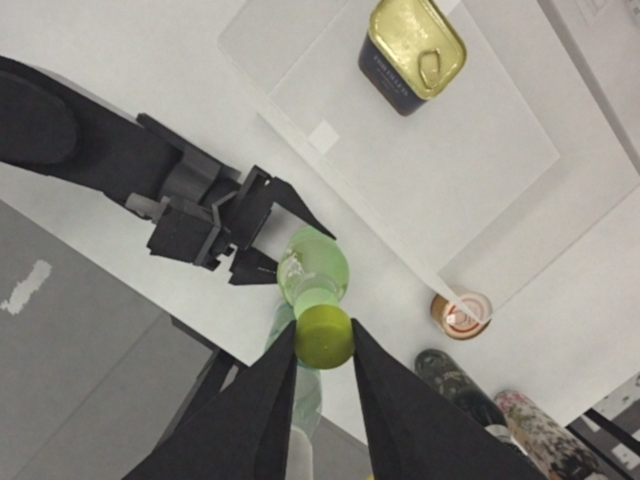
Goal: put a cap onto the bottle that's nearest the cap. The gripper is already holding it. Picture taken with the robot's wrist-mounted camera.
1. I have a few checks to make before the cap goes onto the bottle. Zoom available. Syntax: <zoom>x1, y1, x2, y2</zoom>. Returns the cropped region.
<zoom>280, 260, 400, 380</zoom>
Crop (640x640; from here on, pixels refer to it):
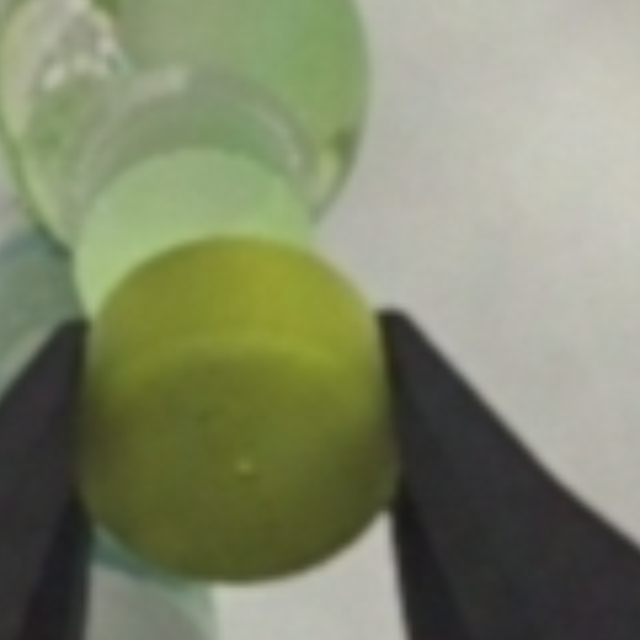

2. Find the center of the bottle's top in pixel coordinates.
[197, 262]

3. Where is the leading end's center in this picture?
[234, 358]

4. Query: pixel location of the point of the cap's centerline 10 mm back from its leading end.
[235, 441]

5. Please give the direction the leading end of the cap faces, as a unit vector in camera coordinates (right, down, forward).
[0.01, -0.33, 0.95]

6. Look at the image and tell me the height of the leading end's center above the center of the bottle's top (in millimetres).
5.6

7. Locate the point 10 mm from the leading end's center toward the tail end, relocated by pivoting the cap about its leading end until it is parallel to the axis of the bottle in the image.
[244, 428]

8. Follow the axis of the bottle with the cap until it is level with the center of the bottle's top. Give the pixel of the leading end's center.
[229, 324]

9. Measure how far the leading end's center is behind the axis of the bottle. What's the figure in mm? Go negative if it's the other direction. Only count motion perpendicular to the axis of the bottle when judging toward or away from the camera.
7.9

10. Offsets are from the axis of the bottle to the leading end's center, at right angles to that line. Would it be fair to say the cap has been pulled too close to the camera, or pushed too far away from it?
pushed

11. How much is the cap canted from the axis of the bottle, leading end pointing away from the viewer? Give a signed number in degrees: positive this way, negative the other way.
-8

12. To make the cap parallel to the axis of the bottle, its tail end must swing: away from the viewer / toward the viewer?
Toward

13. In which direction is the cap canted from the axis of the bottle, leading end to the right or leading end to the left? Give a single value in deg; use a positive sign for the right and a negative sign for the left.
6

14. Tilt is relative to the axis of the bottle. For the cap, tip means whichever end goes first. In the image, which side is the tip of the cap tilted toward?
Right
